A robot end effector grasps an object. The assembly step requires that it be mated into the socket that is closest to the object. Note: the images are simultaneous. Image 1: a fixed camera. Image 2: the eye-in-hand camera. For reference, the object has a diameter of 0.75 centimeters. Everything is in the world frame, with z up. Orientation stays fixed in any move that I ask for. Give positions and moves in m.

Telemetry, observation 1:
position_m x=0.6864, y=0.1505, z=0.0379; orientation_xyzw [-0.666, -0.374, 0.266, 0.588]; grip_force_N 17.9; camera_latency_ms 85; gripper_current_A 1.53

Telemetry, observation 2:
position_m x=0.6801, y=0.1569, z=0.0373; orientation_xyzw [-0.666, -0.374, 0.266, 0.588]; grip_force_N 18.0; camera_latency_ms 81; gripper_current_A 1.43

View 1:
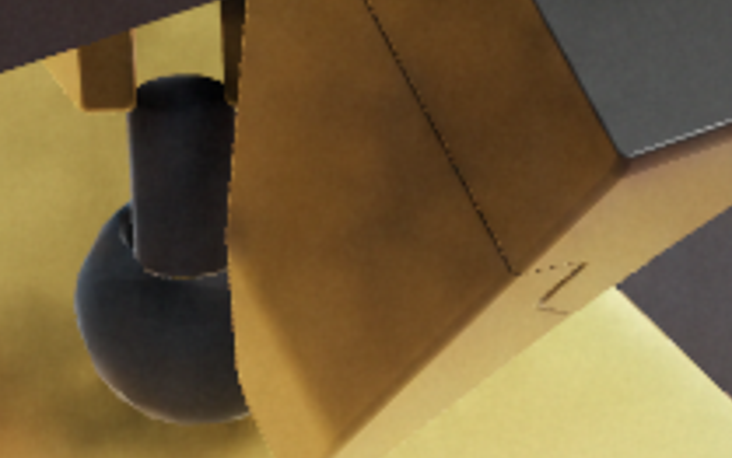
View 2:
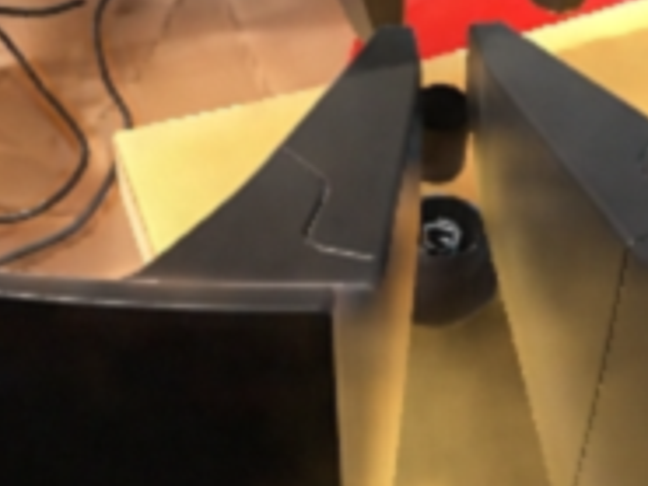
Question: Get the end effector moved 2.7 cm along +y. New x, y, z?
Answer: x=0.6801, y=0.1839, z=0.0373

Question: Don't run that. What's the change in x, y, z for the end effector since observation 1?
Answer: x=-0.0063, y=0.0064, z=-0.0006

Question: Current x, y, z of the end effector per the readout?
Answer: x=0.6801, y=0.1569, z=0.0373

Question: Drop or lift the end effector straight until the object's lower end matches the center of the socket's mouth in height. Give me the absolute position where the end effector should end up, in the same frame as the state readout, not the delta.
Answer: x=0.6801, y=0.1569, z=0.0348
